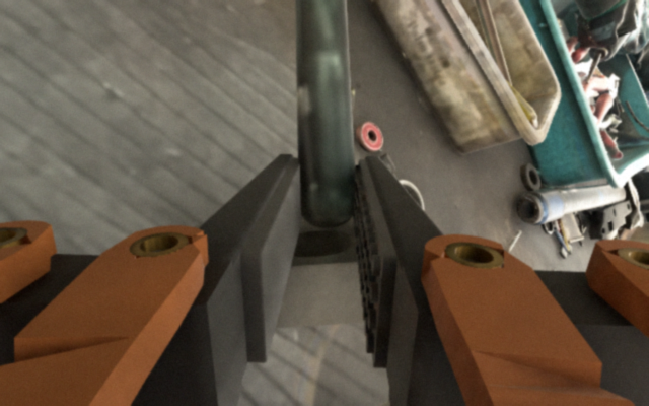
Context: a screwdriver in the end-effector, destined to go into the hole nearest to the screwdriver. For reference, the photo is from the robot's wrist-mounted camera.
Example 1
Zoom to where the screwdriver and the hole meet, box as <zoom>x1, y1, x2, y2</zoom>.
<zoom>120, 0, 490, 370</zoom>
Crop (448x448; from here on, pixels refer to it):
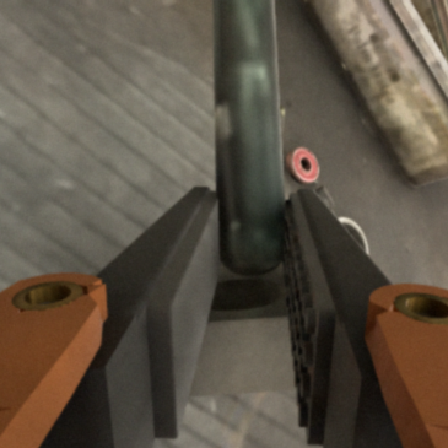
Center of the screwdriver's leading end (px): [253, 274]
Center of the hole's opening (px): [237, 293]
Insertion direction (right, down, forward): [0.05, 0.94, 0.33]
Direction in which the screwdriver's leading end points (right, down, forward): [0.06, 0.92, 0.38]
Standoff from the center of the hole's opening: 1 mm
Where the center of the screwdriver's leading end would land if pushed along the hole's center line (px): [253, 278]
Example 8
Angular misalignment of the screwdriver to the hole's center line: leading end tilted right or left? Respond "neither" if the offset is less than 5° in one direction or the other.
neither
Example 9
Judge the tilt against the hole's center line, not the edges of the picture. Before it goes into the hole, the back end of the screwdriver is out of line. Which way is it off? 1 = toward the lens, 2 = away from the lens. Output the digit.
1
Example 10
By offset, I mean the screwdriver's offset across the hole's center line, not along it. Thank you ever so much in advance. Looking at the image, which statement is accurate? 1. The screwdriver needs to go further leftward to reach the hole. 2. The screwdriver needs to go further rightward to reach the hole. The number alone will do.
1
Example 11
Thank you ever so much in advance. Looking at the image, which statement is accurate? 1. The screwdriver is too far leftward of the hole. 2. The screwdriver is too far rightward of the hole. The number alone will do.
2
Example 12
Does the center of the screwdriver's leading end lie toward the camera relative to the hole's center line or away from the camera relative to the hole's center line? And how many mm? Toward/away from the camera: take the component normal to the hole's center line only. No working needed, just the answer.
Away, 8 mm
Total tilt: 3°
